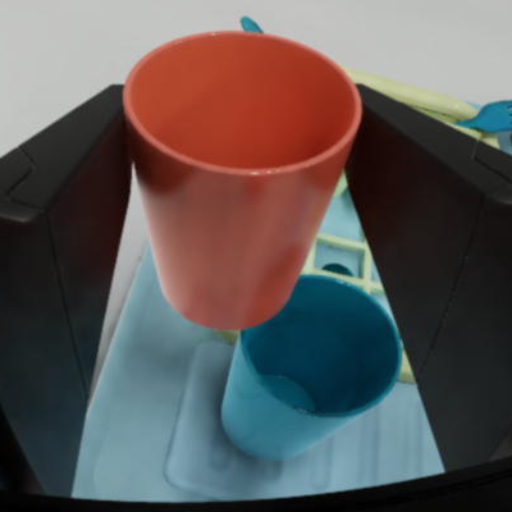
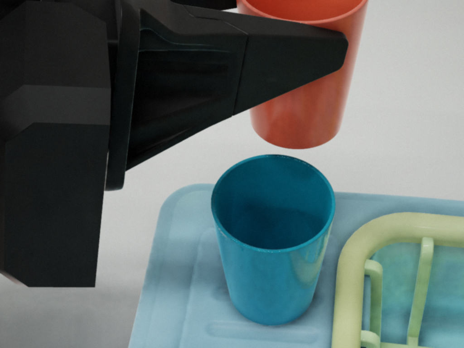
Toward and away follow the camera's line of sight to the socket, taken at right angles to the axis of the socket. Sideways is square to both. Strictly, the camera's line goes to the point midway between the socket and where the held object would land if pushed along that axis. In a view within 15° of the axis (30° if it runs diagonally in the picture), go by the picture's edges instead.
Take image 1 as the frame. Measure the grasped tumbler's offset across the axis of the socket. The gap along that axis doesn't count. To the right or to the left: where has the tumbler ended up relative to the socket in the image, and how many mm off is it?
To the left, 27.6 mm

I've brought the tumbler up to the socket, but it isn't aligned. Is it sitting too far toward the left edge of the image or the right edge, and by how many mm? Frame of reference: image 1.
The left edge, 27.6 mm

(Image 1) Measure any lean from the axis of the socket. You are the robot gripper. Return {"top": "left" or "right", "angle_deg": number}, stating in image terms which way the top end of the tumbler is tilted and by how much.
{"top": "left", "angle_deg": 8}

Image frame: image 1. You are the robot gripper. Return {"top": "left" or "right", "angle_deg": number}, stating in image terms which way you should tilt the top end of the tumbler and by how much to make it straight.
{"top": "right", "angle_deg": 8}

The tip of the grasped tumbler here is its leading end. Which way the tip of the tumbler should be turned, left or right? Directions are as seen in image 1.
It should be turned to the left.
